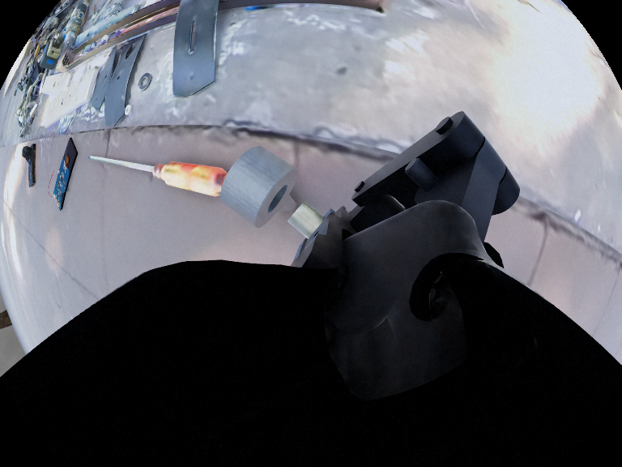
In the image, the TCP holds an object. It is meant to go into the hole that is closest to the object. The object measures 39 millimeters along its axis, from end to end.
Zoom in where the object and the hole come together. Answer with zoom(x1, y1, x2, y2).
zoom(250, 140, 350, 240)
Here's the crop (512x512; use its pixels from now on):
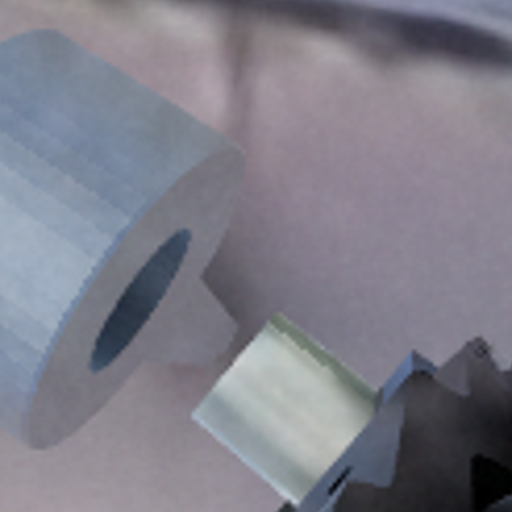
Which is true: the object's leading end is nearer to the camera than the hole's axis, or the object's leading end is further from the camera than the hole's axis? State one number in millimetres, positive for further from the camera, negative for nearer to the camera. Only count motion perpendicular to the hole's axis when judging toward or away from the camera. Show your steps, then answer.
Leading end at (234, 363), hole at (140, 301)
Gap along the axis ≈ 14.2 mm
Pushed straight in, it lands at (138, 297)
Its miss has a component of 3.5 px nearer to the camera
Scale that way ≈ 2.0 px/mm
Offset = 3.5 / 2.0 = 1.8 mm
Final answer: -1.8
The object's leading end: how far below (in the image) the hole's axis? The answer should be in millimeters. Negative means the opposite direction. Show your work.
Leading end at (234, 363), hole at (140, 301)
Gap along the axis ≈ 14.2 mm
Pushed straight in, it lands at (138, 297)
Its miss has a component of 2.2 px toward the top of the picture
Scale that way ≈ 8.29 px/mm
Offset = 2.2 / 8.29 = 0.3 mm
Final answer: -0.3
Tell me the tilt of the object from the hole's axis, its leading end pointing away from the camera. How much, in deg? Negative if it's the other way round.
-8
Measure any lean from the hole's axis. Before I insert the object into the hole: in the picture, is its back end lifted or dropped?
Dropped
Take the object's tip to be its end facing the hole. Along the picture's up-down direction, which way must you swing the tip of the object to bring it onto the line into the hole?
Downward
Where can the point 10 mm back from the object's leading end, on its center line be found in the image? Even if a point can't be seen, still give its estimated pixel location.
(298, 417)
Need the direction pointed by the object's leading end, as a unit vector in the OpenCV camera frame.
[-0.76, -0.64, -0.10]
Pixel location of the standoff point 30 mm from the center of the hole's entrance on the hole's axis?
(343, 442)
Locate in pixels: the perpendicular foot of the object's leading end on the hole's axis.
(234, 366)
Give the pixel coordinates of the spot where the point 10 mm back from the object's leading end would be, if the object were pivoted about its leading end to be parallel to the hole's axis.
(303, 411)
